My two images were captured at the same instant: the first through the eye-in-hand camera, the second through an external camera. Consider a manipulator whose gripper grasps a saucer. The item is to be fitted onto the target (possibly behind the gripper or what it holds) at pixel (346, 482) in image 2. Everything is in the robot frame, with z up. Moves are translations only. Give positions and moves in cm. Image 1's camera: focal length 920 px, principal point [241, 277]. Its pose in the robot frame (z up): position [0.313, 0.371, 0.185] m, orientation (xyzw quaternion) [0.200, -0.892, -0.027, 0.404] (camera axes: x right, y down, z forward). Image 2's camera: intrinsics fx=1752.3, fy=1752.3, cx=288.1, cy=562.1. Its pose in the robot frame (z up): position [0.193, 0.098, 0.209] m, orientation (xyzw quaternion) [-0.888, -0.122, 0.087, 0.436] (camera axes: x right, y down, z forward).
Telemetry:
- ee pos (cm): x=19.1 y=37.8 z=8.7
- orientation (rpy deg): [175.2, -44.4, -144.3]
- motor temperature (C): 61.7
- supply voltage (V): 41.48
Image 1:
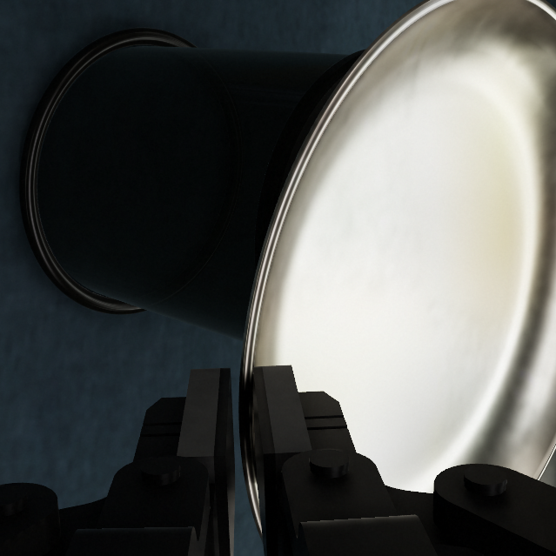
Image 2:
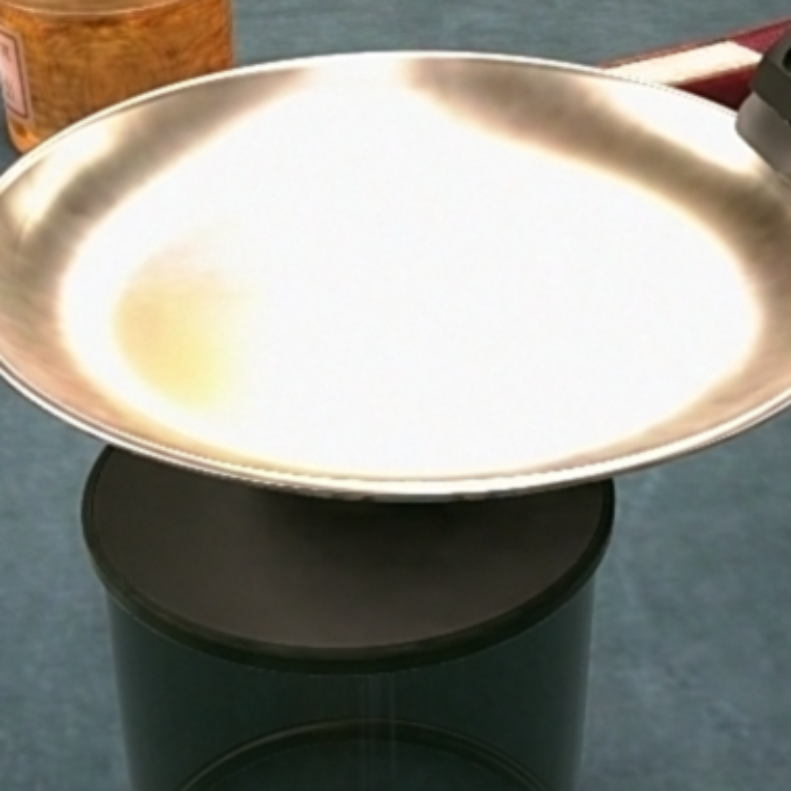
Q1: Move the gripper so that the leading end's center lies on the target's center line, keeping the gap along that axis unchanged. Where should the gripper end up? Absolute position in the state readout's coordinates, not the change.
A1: x=18.6 y=35.9 z=8.7
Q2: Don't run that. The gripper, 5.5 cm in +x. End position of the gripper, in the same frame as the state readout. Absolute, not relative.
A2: x=24.6 y=37.8 z=8.7
